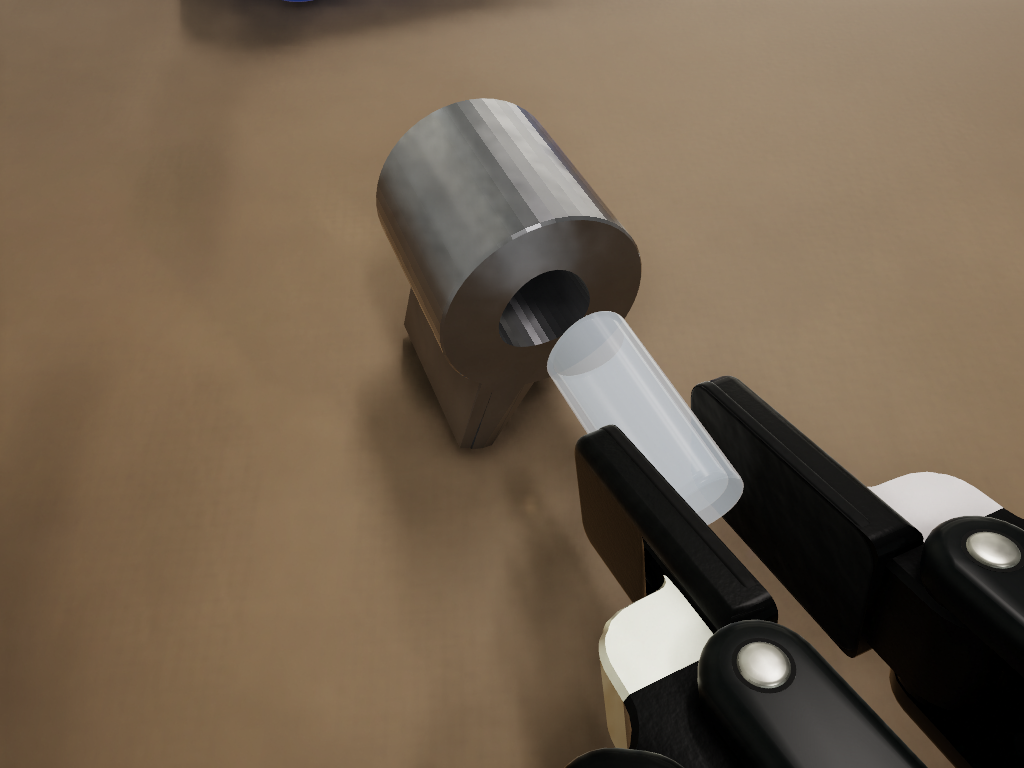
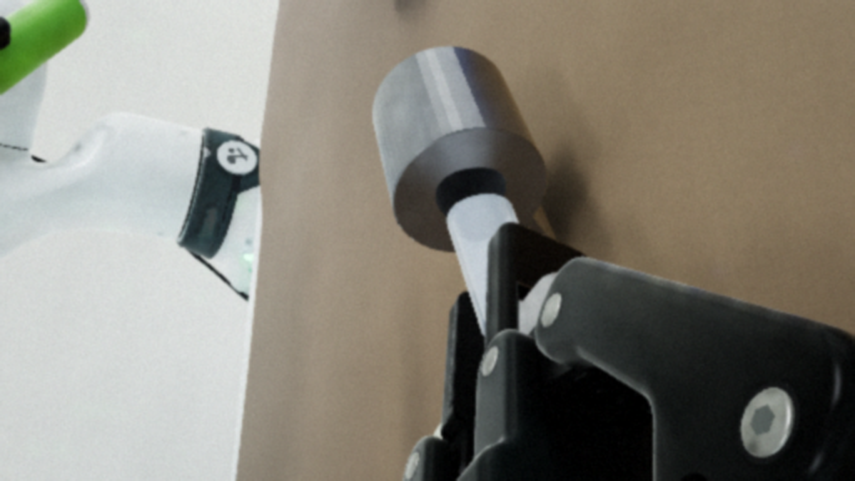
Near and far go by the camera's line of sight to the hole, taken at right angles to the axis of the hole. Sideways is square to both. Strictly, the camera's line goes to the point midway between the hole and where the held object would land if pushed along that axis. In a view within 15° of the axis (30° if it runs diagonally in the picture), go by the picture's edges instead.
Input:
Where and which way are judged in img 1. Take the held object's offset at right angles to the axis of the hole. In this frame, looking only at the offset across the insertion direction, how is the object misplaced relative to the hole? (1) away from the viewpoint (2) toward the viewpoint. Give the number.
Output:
2

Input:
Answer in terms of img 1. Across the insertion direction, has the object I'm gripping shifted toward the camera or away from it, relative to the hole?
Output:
It has shifted toward the camera.

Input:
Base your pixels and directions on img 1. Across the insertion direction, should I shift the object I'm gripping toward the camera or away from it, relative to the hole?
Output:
I should shift it away from the camera.

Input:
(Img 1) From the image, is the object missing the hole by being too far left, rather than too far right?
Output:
No

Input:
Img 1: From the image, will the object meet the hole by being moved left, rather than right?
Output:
Yes
